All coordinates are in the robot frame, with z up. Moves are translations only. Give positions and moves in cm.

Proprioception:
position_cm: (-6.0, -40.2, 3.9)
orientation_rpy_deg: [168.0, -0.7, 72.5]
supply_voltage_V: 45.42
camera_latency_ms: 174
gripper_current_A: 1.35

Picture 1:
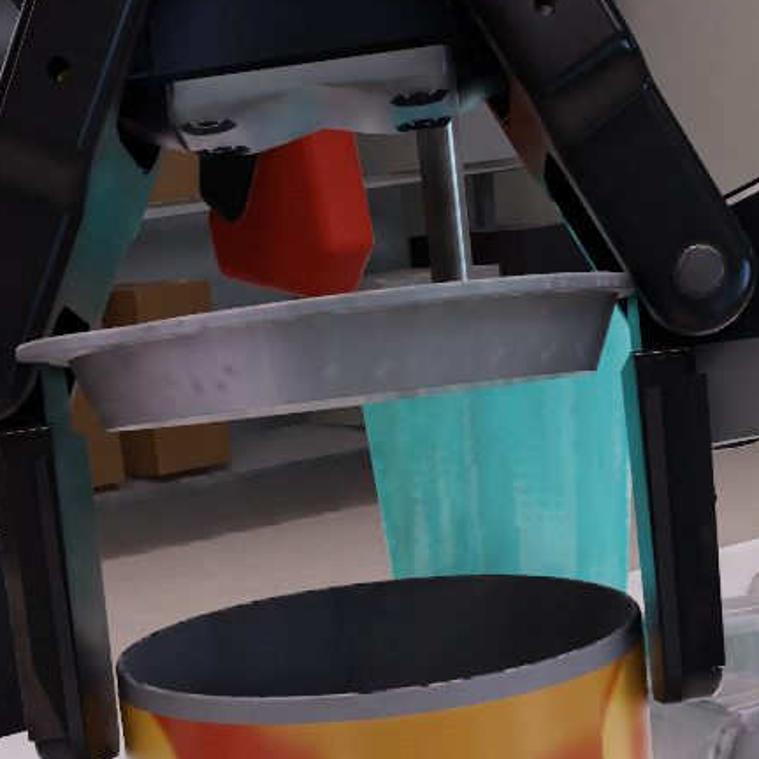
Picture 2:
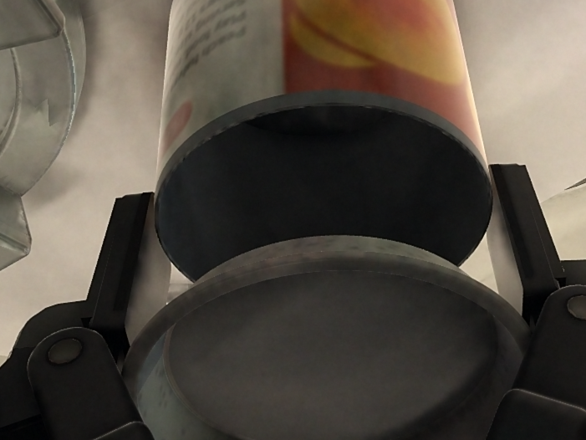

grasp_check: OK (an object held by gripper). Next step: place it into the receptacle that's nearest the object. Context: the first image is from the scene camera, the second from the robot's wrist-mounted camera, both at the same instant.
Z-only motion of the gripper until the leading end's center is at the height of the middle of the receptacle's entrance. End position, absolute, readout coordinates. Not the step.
(-6.0, -40.2, 1.3)

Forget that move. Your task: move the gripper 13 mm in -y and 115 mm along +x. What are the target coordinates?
(5.5, -41.5, 3.9)
